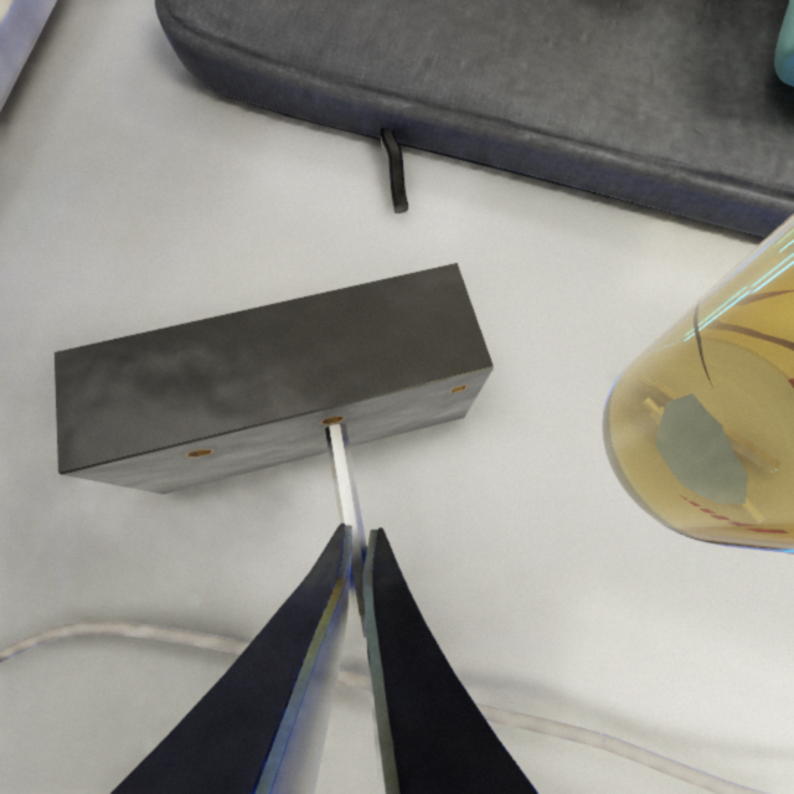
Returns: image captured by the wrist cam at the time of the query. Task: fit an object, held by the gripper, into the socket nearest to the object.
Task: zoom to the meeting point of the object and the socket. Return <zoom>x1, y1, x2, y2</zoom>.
<zoom>260, 350, 450, 540</zoom>
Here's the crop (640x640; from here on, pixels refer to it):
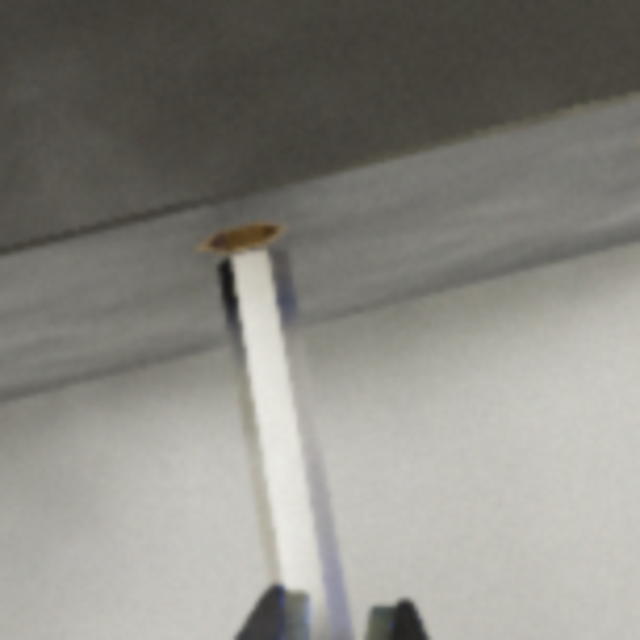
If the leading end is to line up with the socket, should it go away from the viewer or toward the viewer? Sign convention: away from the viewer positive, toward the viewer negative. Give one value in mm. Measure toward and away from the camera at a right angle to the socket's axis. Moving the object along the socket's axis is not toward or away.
3.0
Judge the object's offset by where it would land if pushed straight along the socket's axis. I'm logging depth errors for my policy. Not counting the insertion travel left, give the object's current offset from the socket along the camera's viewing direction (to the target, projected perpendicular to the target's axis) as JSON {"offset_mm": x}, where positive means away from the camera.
{"offset_mm": -3.0}
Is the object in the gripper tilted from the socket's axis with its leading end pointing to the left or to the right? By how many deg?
Right, 3°
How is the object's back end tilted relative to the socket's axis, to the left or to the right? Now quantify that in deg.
Left, 3°
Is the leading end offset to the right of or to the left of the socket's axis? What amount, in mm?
Right, 0.4 mm
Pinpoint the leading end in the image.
(252, 258)
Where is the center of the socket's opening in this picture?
(242, 237)
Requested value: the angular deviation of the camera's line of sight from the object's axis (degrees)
75°
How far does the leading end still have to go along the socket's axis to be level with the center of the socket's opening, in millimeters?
2.6 mm
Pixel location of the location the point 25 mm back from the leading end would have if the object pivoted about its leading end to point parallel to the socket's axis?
(326, 583)
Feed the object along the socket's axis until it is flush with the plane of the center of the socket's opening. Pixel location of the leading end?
(245, 226)
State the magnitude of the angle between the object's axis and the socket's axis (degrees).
3°
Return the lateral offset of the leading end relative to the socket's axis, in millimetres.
3.1 mm
